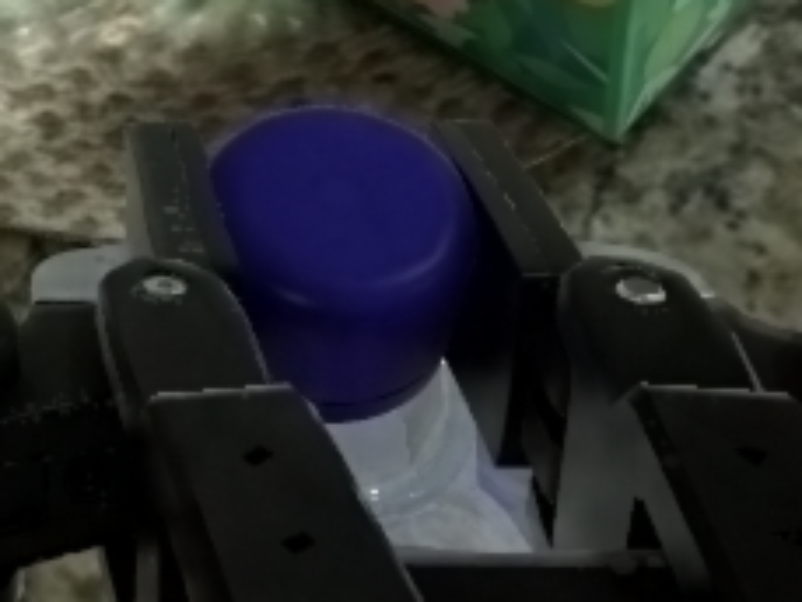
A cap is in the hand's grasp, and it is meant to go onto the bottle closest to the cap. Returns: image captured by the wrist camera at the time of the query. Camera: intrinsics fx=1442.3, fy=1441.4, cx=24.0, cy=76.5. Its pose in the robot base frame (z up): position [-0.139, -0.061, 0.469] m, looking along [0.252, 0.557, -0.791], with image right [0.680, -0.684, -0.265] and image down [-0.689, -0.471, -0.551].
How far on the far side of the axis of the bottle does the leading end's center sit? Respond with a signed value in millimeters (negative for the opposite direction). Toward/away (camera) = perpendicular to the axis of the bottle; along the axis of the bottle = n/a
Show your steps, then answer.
Leading end at x=315, y=310, bottle at x=342, y=349
Gap along the axis ≈ 22.7 mm
Pushed straight on, it lands at x=334, y=387
Its miss has a component of 35.7 px toward the camera
Scale that way ≈ 7.5 px/mm
Offset = 35.7 / 7.5 = 4.8 mm
Answer: -4.8
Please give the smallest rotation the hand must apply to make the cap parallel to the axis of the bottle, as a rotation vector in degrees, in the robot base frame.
[-3, -17, 0]
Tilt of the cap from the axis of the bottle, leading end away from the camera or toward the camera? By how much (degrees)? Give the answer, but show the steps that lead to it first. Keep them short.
Leading end at x=315, y=310
20 mm back along its center line: x=339, y=198
If it were straight, that would be at x=294, y=227
The difference has a component of 23.7 px away from the camera
At about 8.62 px/mm, that's 23.7 / 8.62 = 2.7 mm
Its rear end leans asin(2.7 / 20) = 8° that way, so its leading end points toward the camera
Answer: toward, 8°
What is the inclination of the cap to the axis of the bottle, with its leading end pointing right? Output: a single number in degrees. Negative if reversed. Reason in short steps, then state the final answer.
Leading end at x=315, y=310
20 mm back along its center line: x=339, y=198
If it were straight, that would be at x=294, y=227
The difference has a component of 51.2 px right
At about 9.91 px/mm, that's 51.2 / 9.91 = 5.2 mm
Its rear end leans asin(5.2 / 20) = 15° that way, so its leading end points left
Answer: -15
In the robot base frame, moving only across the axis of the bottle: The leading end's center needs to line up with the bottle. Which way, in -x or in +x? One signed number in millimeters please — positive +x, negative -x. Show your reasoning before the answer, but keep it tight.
Move right ≈ 2.0 mm, along [0.77, -0.64, 0.00]
Move away from the camera ≈ 4.8 mm, along [0.64, 0.77, 0.00]
x: 2.0 × 0.77 + 4.8 × 0.64 = 4.6 mm
Answer: 4.6
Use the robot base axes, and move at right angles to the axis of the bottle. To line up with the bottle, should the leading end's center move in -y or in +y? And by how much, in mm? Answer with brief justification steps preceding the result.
Move right ≈ 2.0 mm, along [0.77, -0.64, 0.00]
Move away from the camera ≈ 4.8 mm, along [0.64, 0.77, 0.00]
y: 2.0 × -0.64 + 4.8 × 0.77 = 2.4 mm
Answer: +y, 2.4 mm
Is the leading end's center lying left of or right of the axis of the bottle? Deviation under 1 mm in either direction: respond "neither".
left
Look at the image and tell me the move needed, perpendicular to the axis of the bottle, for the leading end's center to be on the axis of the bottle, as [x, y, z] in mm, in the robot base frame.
[4.6, 2.4, 0.0]
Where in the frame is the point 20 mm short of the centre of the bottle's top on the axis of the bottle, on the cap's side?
x=326, y=280
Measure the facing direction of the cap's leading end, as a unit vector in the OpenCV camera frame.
[0.02, 0.70, 0.72]
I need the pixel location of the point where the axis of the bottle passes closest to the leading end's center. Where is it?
x=324, y=269
